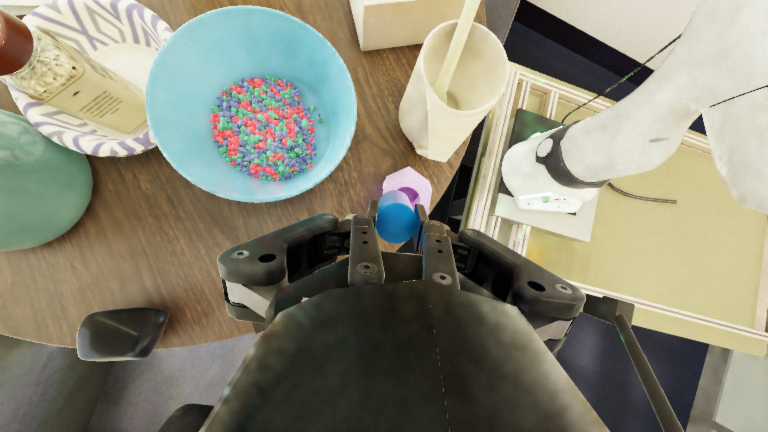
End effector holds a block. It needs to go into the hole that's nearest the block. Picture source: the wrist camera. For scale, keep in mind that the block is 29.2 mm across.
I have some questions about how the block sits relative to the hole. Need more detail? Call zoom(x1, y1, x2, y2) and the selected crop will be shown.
zoom(350, 150, 450, 250)
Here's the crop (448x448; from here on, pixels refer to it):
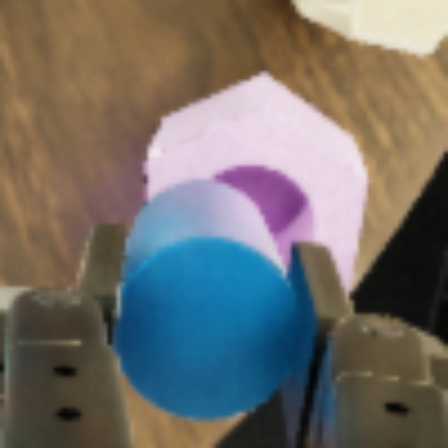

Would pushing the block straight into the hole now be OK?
Not yet. Swing the block's rear end 4 deg to the left and 8 deg further from the camera, pivoting on its leading end. Move the block 10.5 mm to the right and 2.0 mm further from the camera. Then push it straight in.

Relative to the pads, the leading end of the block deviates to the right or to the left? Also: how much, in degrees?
0 deg
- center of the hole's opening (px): [249, 228]
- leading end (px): [199, 248]
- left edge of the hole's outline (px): [184, 222]
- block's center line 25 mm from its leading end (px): [201, 277]
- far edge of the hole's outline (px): [242, 289]
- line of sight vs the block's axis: 12 deg
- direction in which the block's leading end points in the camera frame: [0.03, -0.26, 0.97]
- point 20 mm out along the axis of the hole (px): [248, 258]

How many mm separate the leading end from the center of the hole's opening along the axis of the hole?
Hard to tell at this size: probably 19 to 43 mm. A closer look would settle it.
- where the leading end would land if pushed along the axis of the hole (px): [204, 216]
